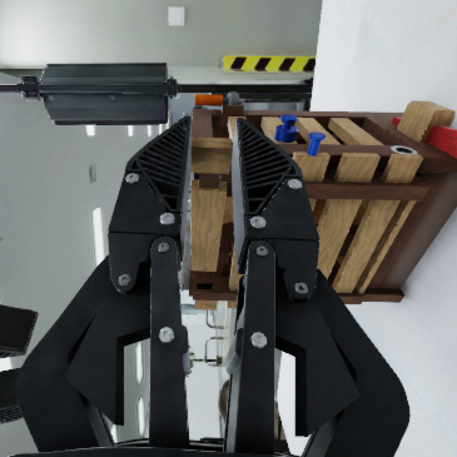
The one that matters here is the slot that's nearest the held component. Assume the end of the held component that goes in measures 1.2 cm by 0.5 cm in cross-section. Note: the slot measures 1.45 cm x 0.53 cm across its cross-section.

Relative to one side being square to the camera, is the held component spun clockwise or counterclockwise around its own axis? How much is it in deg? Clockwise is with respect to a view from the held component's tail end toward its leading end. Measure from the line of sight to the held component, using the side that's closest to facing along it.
Unclear from this view: somewhere between 20.0° clockwise and 8.0° counterclockwise. I'd look again from closer, or from another side.
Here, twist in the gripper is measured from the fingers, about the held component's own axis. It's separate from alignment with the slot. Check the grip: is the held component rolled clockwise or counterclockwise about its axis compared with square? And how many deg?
Can't tell exactly from this view: probably between 13.0° clockwise and 16.0° counterclockwise. I'd look again from closer, or from another side.
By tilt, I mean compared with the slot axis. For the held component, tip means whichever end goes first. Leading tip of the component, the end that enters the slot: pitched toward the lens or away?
Away
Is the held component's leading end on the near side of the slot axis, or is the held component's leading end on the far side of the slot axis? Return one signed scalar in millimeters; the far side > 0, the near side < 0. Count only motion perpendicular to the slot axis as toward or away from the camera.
3
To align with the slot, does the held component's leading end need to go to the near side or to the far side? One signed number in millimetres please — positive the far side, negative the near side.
-3
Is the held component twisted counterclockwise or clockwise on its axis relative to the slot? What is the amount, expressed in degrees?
Unclear from this view: probably between 18.0° clockwise and 11.0° counterclockwise. A closer look or another angle would help.
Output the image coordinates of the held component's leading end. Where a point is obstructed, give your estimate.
(203, 272)
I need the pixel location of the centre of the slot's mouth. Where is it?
(205, 286)
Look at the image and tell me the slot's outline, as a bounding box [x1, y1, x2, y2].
[197, 283, 213, 289]
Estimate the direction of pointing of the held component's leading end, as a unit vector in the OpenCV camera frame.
[0.00, 0.66, 0.76]
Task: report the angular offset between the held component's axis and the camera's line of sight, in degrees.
27.5
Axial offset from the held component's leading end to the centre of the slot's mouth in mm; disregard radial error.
16 mm
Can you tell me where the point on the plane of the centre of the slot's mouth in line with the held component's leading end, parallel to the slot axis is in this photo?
(203, 284)
